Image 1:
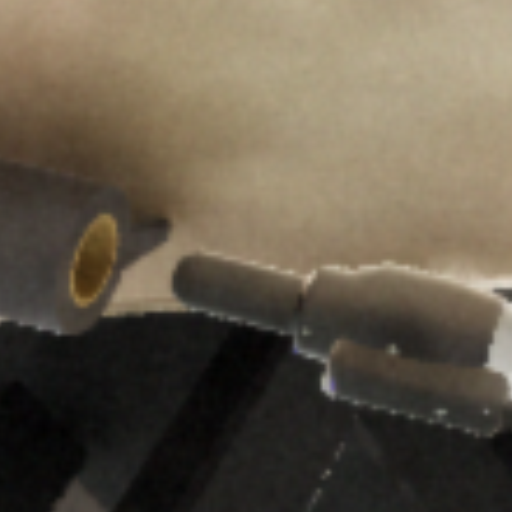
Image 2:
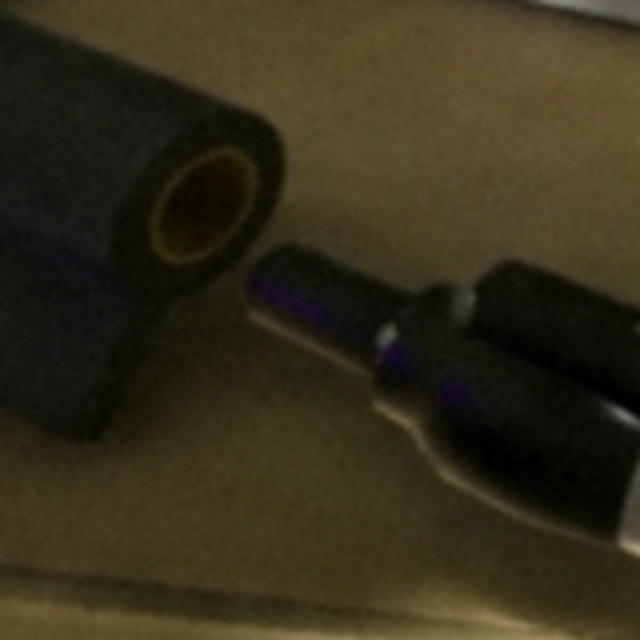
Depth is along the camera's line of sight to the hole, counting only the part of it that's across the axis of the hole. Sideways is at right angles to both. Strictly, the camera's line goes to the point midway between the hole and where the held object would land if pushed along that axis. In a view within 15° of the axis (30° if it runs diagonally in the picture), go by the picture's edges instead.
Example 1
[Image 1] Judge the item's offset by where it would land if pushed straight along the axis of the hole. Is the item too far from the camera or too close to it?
Too far from the camera, by 2.6 mm.
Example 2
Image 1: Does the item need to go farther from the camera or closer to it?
Closer to the camera, by 2.6 mm.
